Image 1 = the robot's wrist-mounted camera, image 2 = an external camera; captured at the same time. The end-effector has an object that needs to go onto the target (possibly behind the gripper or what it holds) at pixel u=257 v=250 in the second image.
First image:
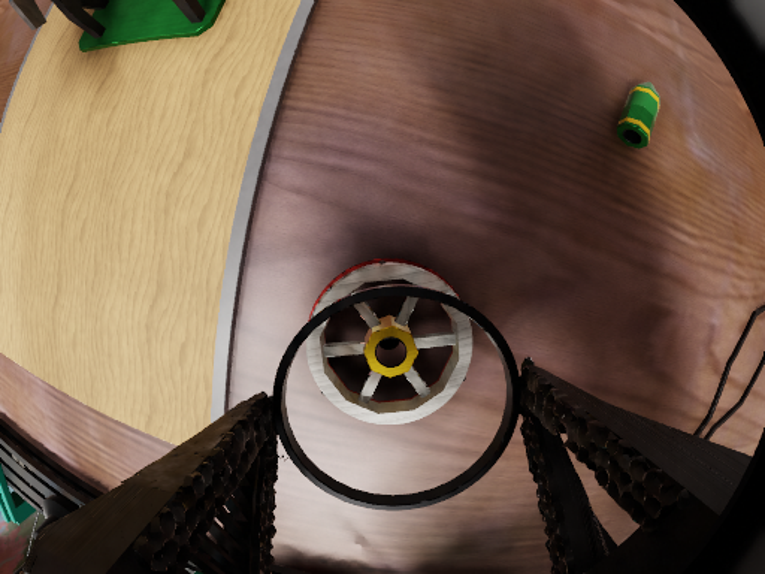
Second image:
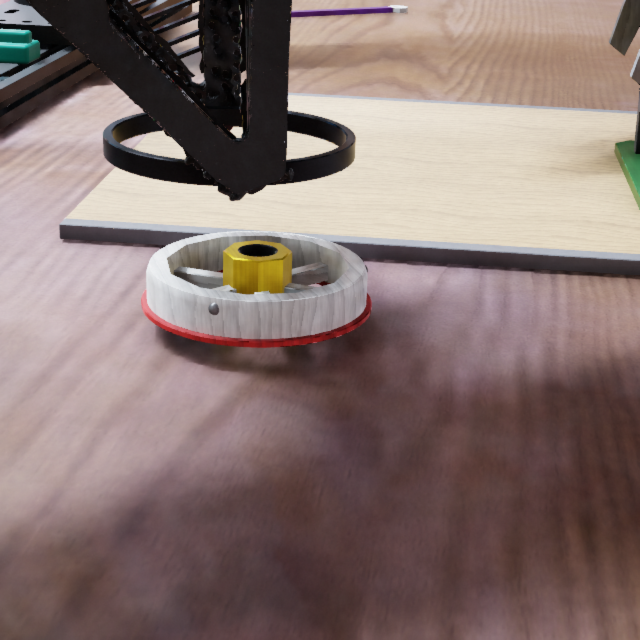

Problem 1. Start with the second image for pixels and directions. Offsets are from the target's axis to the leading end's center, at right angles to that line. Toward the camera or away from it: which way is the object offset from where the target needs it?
Toward
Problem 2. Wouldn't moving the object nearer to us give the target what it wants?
No
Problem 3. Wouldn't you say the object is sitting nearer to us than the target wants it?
Yes
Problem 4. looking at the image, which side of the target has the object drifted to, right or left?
left
